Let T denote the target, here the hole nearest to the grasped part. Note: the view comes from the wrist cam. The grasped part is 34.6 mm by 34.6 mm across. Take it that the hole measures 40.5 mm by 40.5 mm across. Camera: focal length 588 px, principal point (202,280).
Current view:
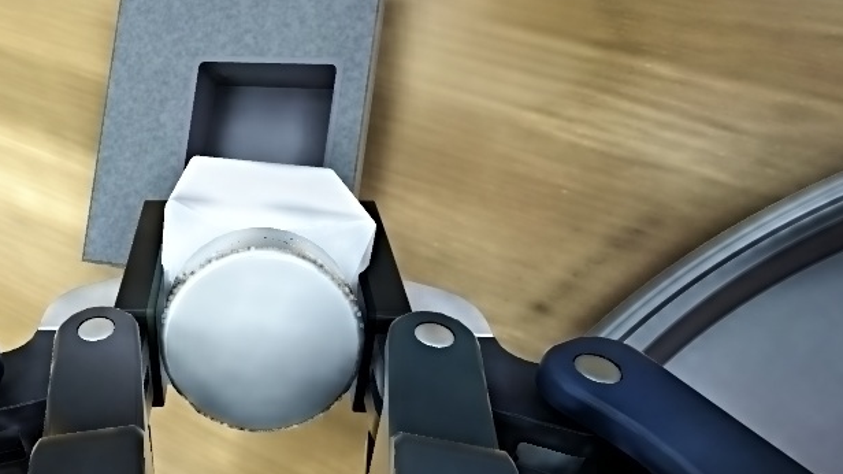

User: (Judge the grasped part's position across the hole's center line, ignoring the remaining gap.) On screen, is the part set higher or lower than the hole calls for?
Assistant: lower
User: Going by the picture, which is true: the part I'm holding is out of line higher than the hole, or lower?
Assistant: lower
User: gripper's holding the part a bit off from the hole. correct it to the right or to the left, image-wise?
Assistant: to the left
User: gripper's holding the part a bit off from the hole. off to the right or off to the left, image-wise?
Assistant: to the right
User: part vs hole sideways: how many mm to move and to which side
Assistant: 3.3 mm, left
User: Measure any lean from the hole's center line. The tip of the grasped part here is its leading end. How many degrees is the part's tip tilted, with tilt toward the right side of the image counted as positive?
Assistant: -11°
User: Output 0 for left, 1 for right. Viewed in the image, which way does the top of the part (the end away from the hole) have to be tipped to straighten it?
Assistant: 0
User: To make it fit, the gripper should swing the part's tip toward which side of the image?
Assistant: Right
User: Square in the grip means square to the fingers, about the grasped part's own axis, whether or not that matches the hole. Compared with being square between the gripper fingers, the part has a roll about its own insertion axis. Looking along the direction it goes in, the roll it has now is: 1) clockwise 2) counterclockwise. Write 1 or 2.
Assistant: 1
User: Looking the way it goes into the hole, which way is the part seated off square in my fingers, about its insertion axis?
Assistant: Clockwise
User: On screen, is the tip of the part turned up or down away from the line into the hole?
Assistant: up
